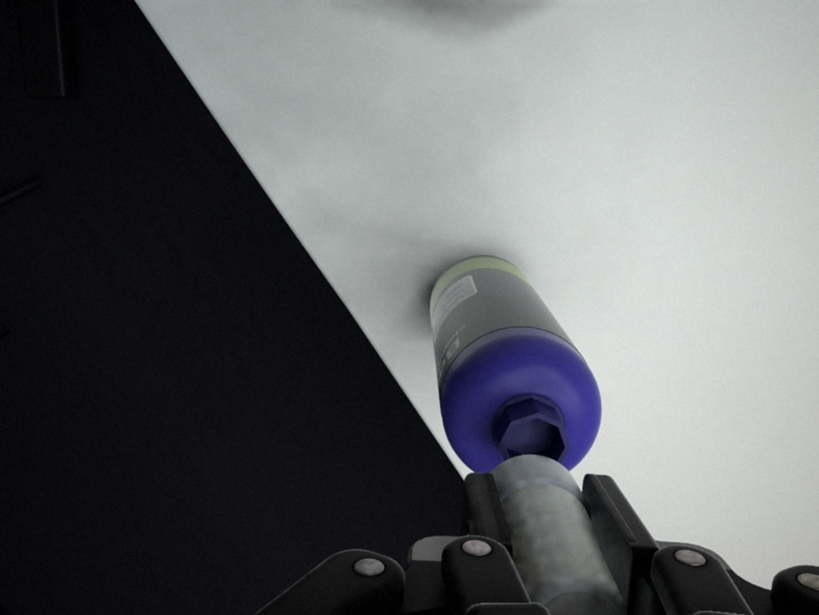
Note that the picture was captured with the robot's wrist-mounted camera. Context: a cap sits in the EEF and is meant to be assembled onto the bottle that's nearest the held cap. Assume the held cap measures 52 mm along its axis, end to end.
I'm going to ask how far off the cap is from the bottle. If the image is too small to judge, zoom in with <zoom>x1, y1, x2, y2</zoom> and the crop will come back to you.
<zoom>340, 325, 630, 615</zoom>
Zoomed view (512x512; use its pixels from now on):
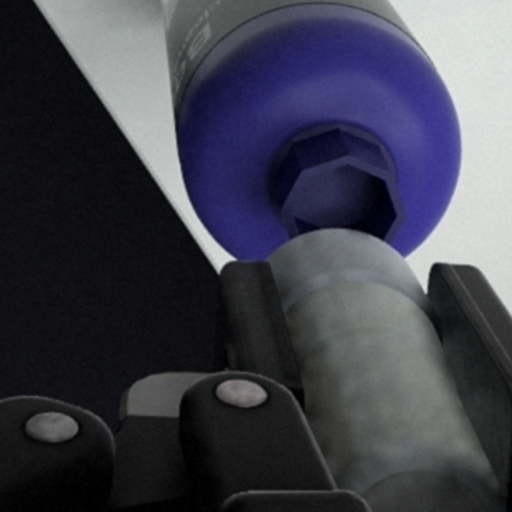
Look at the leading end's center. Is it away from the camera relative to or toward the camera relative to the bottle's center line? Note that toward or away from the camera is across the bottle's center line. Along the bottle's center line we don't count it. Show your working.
Leading end at (332, 312), bottle at (343, 213)
Gap along the axis ≈ 23.9 mm
Pushed straight on, it lands at (308, 232)
Its miss has a component of 7.7 px away from the camera
Scale that way ≈ 5.79 px/mm
Offset = 7.7 / 5.79 = 1.3 mm
So: Away
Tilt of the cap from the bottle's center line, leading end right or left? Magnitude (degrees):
Left, 2°
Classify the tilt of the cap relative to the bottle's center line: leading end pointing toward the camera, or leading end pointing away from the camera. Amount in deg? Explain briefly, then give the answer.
If it were straight, the cap would be seen about 32° from end-on
It's seen about 26° from end-on
Its tail end leans 32 - 26 = 6° toward the camera, so its leading end points away from the camera
So: Away, 6°
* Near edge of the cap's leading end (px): (304, 231)
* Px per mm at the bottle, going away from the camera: 5.8
